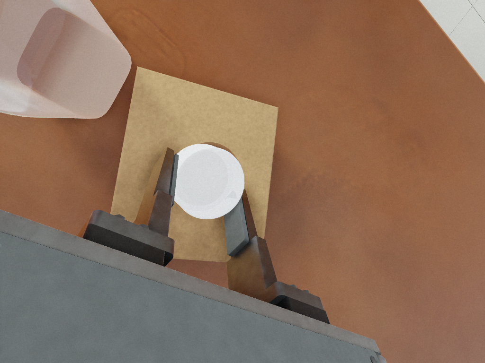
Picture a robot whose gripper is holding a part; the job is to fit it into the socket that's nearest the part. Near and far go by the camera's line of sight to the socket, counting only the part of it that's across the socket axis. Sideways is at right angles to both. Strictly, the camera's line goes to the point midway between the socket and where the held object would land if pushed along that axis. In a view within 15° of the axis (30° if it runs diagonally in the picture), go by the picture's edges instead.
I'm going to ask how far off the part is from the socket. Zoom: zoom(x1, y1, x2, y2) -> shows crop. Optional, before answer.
zoom(100, 80, 250, 230)
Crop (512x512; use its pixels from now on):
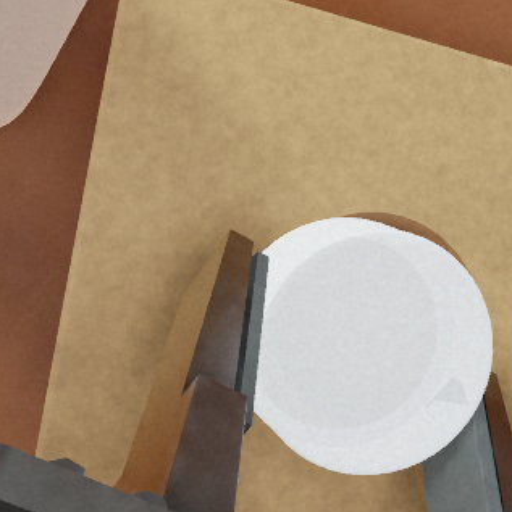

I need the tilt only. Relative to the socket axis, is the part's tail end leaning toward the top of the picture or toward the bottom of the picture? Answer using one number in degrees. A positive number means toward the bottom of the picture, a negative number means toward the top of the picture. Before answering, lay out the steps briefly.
Leading end at (345, 334)
20 mm back along its center line: (380, 356)
If it were straight, that would be at (378, 321)
The difference has a component of 33.0 px toward the bottom of the picture
At about 6.44 px/mm, that's 33.0 / 6.44 = 5.1 mm
Its tail end leans asin(5.1 / 20) = 15° that way, so its leading end points toward the top of the picture
Answer: 15

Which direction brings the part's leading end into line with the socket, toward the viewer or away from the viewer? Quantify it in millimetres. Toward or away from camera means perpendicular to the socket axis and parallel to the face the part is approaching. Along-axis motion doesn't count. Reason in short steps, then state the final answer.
Leading end at (345, 334), socket at (380, 320)
Gap along the axis ≈ 10.4 mm
Pushed straight in, it lands at (330, 340)
Its miss has a component of 53.6 px toward the viewer
Scale that way ≈ 5.24 px/mm
Offset = 53.6 / 5.24 = 10.2 mm
Answer: 10.2 mm away

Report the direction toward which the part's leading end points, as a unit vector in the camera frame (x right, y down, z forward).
[-0.40, -0.18, 0.90]
